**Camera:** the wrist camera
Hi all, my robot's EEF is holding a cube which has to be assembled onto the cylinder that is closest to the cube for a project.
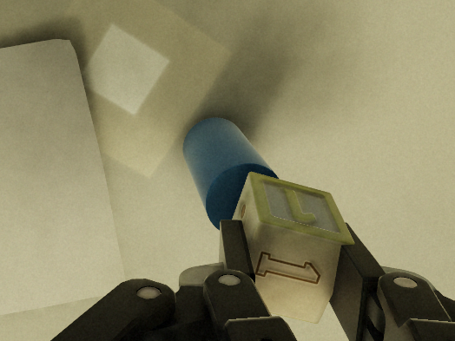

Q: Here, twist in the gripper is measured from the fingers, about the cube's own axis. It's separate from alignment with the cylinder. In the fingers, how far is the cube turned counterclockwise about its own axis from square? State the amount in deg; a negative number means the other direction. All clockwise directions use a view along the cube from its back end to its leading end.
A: -14
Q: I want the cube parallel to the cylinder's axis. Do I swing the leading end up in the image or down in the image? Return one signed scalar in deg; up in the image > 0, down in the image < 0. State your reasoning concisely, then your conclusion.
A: Leading end at (275, 219)
30 mm back along its center line: (291, 273)
If it were straight, that would be at (307, 266)
The difference has a component of 6.5 px down in the image
At about 3.0 px/mm, that's 6.5 / 3.0 = 2.2 mm
Its back end leans asin(2.2 / 30) = 4° that way, so its leading end points up in the image
Final answer: -4
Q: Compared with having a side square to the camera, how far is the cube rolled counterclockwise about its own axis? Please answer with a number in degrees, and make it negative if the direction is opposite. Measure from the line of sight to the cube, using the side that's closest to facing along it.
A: -33
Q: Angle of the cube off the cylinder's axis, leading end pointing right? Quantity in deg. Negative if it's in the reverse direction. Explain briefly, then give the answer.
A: Leading end at (275, 219)
30 mm back along its center line: (291, 273)
If it were straight, that would be at (307, 266)
The difference has a component of 14.5 px left
At about 3.33 px/mm, that's 14.5 / 3.33 = 4.4 mm
Its back end leans asin(4.4 / 30) = 8° that way, so its leading end points right
Final answer: 8
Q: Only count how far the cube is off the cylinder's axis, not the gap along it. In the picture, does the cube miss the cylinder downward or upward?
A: It misses downward in the picture.
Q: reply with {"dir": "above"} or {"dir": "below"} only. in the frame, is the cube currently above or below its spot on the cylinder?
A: {"dir": "below"}
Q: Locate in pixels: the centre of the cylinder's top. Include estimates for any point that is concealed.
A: (245, 201)
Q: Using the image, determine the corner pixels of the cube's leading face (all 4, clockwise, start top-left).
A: (248, 170), (332, 190), (300, 264), (221, 246)
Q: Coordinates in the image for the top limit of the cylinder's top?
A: (247, 163)
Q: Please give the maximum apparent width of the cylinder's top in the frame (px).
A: 81 px
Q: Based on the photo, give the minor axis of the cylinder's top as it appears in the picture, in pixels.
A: 71 px
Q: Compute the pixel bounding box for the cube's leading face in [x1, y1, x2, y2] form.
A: [221, 170, 332, 264]
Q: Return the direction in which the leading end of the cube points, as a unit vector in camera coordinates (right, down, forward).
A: [-0.02, -0.41, 0.91]
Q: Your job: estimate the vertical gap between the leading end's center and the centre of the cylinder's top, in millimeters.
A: 10.3 mm
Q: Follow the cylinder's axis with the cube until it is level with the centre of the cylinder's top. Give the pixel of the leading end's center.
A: (267, 206)
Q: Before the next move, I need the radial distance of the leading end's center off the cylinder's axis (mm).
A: 8.3 mm
